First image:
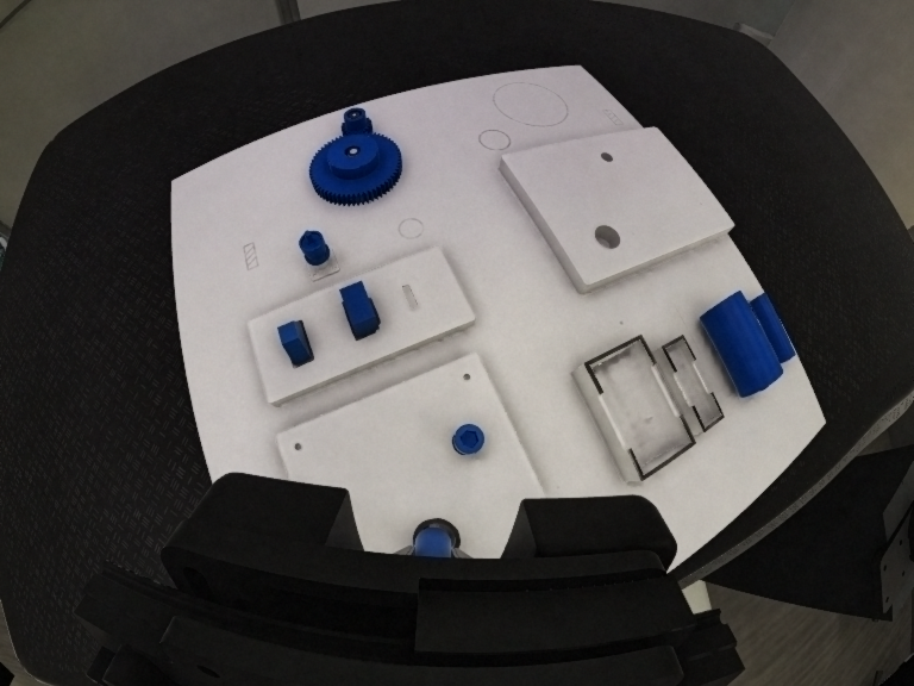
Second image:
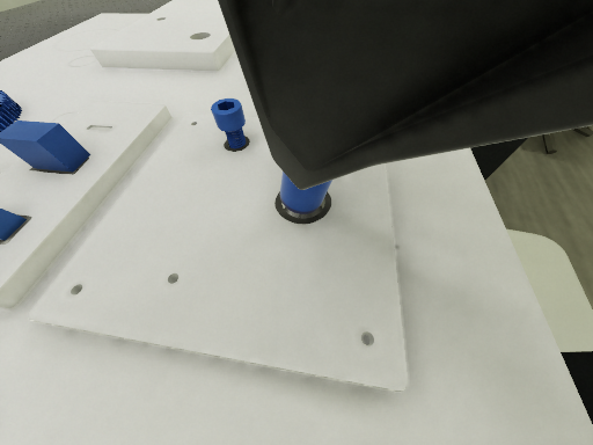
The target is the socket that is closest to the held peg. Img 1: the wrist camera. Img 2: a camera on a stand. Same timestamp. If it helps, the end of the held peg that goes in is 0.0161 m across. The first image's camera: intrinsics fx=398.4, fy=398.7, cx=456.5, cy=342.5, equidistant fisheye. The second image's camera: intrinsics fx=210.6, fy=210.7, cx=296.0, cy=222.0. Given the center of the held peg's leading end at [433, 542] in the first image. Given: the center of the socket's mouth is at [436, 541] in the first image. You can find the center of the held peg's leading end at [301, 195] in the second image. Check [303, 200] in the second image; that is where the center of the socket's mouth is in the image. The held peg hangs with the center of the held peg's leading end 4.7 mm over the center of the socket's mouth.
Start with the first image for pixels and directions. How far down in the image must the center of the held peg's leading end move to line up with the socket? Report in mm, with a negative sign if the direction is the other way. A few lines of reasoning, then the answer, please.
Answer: Leading end at [433, 542], socket at [436, 541]
Gap along the axis ≈ 4.7 mm
Pushed straight in, it lands at [433, 541]
Its miss has a component of 0.3 px down in the image
Scale that way ≈ 2.05 px/mm
Offset = 0.3 / 2.05 = 0.1 mm
Final answer: -0.1

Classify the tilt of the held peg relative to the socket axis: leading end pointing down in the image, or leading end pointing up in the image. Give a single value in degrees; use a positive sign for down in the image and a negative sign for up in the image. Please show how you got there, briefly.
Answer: Leading end at [433, 542]
10 mm back along its center line: [432, 551]
If it were straight, that would be at [433, 546]
The difference has a component of 4.6 px down in the image
At about 2.21 px/mm, that's 4.6 / 2.21 = 2.1 mm
Its rear end leans asin(2.1 / 10) = 12° that way, so its leading end points up in the image
Final answer: -12
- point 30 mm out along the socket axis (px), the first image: [437, 552]
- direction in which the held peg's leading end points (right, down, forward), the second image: [-0.14, 0.43, 0.89]
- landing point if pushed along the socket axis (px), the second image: [301, 203]

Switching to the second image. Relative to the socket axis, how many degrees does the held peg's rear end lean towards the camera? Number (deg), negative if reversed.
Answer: +7
